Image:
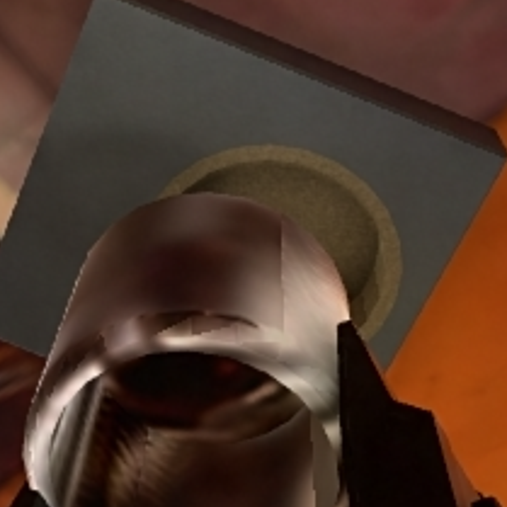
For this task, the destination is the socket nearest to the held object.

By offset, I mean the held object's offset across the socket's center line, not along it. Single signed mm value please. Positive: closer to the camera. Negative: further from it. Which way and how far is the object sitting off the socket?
11.9
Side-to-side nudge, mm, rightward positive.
11.6 mm
